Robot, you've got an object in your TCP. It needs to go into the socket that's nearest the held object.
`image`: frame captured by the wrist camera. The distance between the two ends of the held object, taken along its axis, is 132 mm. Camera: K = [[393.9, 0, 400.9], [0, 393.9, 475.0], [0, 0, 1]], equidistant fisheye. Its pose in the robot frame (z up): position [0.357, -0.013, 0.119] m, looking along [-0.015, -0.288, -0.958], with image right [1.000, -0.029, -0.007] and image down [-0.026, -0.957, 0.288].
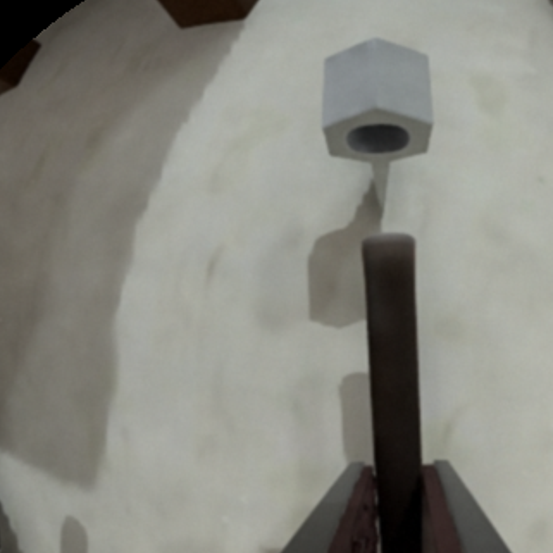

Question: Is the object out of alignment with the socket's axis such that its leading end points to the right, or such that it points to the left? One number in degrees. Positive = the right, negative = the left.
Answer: -1
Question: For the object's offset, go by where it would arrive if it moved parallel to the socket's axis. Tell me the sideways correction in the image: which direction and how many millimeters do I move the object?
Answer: Left, 1.6 mm
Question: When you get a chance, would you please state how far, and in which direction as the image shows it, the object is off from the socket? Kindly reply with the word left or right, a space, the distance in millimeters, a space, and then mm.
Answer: right 1.6 mm
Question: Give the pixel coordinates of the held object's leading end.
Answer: x=388, y=237
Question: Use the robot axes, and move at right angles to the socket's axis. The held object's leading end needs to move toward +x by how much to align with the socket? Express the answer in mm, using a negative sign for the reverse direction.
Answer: -1.6
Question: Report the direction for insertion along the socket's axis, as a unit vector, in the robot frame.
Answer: [0.00, 1.00, 0.00]
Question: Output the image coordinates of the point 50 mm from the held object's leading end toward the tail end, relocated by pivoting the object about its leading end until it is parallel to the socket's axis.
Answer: x=395, y=469
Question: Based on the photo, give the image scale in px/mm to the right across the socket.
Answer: 4.6
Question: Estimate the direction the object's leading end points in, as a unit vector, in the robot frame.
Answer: [-0.01, 1.00, 0.02]
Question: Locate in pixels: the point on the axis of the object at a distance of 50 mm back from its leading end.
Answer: x=398, y=467
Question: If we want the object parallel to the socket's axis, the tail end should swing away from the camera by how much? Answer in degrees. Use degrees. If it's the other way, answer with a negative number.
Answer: -1
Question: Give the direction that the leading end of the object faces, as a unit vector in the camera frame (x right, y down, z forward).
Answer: [-0.04, -0.95, -0.31]
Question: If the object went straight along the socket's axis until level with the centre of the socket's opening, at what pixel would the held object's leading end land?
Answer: x=385, y=139
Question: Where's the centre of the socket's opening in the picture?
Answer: x=378, y=139
